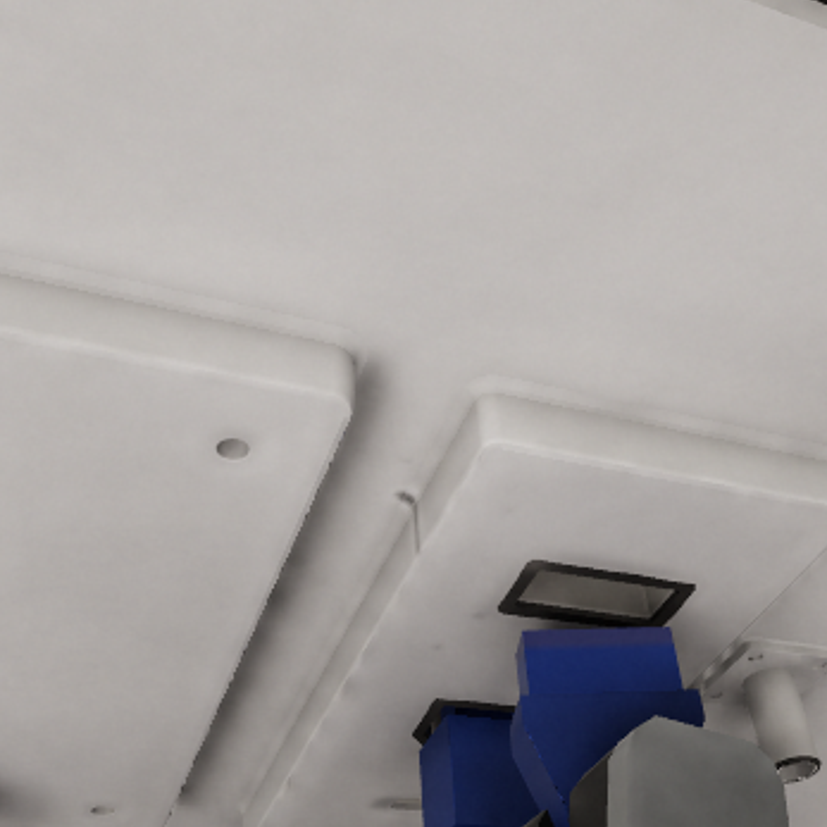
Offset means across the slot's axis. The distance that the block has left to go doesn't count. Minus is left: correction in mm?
1.7 mm

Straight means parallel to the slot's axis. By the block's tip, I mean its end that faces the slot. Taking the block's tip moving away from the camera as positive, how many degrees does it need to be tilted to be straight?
3°

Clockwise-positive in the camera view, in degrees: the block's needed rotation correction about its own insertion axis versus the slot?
16°

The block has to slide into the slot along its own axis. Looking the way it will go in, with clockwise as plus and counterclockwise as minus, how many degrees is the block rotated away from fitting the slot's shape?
-16°

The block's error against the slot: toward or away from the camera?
Toward

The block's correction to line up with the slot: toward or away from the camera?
Away

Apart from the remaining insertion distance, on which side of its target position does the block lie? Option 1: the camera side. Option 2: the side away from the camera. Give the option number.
1
